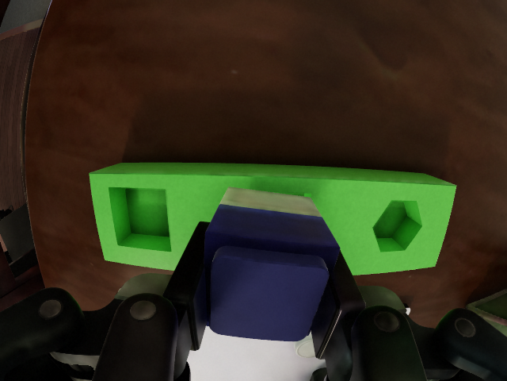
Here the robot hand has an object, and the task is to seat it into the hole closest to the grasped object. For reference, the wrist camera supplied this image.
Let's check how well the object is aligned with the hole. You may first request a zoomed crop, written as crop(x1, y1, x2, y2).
crop(160, 80, 430, 350)
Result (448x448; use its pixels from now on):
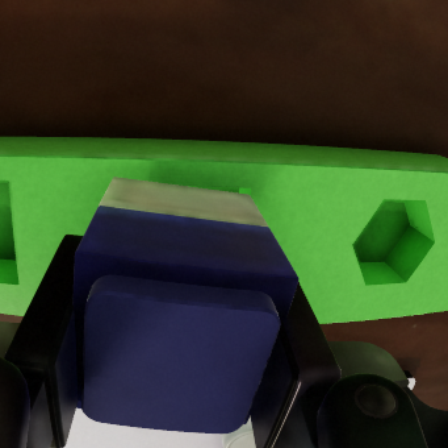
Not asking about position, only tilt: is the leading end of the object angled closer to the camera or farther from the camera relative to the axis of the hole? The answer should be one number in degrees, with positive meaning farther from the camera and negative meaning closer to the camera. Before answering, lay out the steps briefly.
Leading end at (172, 248)
30 mm back along its center line: (173, 322)
If it were straight, that would be at (174, 319)
The difference has a component of 3.1 px farther from the camera
At about 4.72 px/mm, that's 3.1 / 4.72 = 0.7 mm
Its rear end leans asin(0.7 / 30) = 1° that way, so its leading end points closer to the camera
So: -1
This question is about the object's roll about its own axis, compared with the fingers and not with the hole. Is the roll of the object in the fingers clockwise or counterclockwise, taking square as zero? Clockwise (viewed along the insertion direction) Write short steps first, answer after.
Across its leading end, its midline runs from (107, 239) to (237, 255)
Square in the fingers, that would run from (106, 242) to (237, 252)
So it's rolled about 3° clockwise
So: Clockwise
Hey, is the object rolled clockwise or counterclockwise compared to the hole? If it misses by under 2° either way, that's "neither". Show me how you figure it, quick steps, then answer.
Across its leading end, its midline runs from (107, 239) to (237, 255)
Matched to the hole, that would run from (106, 245) to (238, 249)
So it's rolled about 6° clockwise
So: Clockwise
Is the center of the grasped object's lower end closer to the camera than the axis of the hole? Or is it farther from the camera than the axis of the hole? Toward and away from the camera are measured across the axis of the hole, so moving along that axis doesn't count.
Closer
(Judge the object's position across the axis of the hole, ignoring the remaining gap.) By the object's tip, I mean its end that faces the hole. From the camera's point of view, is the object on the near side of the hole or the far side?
The near side.
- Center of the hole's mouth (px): (187, 243)
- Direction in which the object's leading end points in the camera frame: [0.04, -0.28, 0.96]
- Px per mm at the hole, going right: 3.4
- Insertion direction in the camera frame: [0.03, -0.26, 0.97]
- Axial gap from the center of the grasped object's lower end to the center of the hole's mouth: 19.2 mm
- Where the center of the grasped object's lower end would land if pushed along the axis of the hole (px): (171, 220)
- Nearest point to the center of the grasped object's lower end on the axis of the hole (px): (190, 274)
